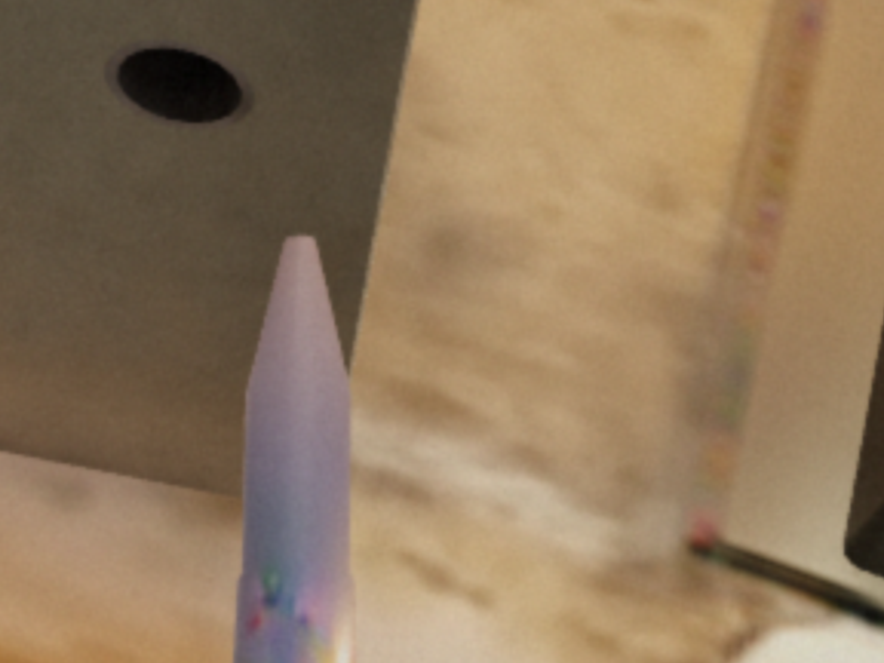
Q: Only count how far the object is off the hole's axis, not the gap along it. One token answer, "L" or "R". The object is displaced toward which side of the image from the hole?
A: R

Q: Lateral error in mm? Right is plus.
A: 10.0 mm

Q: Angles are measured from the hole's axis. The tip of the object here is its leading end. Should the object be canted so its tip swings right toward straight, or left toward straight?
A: Right

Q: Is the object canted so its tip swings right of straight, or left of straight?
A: Left

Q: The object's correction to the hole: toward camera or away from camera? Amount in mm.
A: Toward camera, 1.5 mm.

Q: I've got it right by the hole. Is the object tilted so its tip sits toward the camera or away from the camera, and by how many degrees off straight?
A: Tip toward the camera, 13°

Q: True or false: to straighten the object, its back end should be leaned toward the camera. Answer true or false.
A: true
